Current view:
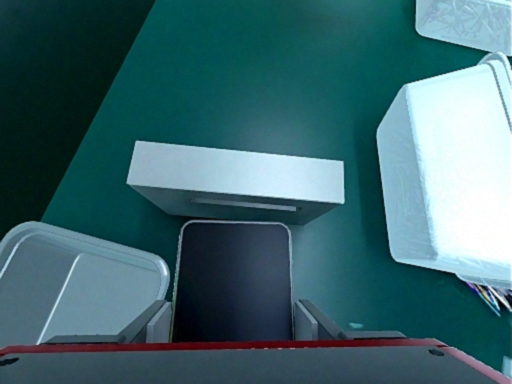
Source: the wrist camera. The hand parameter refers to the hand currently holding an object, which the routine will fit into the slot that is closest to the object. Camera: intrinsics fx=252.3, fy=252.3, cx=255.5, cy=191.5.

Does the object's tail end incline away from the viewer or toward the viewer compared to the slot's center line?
toward
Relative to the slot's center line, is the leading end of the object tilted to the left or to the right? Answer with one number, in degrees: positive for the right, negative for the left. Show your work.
Leading end at [236, 221]
50 mm back along its center line: [234, 296]
If it were straight, that would be at [229, 295]
The difference has a component of 4.6 px to the right
At about 1.51 px/mm, that's 4.6 / 1.51 = 3.0 mm
Its tail end leans asin(3.0 / 50) = 3° that way, so its leading end points to the left
So: -3
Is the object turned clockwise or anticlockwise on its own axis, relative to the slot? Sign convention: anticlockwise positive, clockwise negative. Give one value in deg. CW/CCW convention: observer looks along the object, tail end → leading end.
-1
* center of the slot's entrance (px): [246, 204]
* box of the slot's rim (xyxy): [187, 197, 304, 211]
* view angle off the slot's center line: 77 degrees
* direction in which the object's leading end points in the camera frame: [0.00, -0.94, 0.34]
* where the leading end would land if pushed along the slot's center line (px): [238, 205]
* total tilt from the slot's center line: 5 degrees
